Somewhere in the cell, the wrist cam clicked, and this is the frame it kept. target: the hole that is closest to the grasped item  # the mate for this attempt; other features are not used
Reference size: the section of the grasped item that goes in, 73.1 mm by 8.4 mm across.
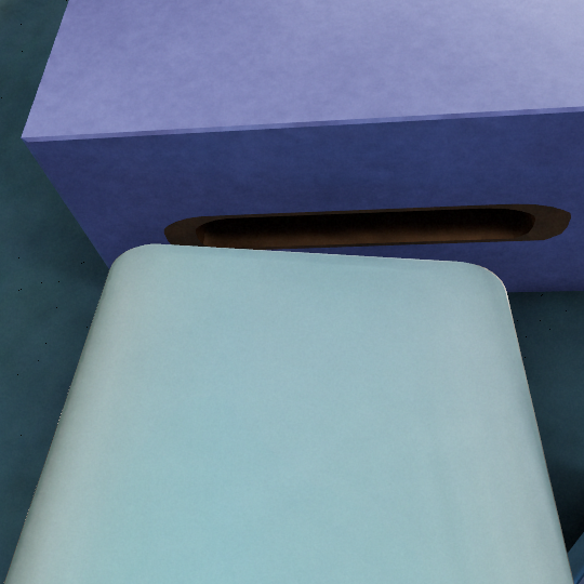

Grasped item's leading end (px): (307, 258)
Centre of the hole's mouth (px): (360, 228)
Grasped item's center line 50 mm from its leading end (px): (299, 513)
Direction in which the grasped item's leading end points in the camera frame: [0.03, -0.73, 0.69]
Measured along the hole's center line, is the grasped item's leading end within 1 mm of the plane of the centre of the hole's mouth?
No
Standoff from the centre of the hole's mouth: 19.6 mm
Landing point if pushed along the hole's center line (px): (310, 178)
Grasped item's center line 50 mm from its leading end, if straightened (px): (297, 536)
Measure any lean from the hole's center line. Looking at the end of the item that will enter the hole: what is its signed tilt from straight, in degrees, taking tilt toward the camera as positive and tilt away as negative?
-12°
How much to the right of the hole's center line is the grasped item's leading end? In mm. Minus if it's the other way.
-10.8
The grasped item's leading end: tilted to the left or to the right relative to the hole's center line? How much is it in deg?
Left, 1°
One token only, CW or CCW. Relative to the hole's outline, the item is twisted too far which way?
CW
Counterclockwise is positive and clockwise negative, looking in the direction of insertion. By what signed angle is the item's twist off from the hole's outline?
-9°
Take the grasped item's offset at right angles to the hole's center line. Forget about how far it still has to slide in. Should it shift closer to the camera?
No
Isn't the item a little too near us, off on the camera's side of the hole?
Yes
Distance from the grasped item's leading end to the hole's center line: 20.5 mm
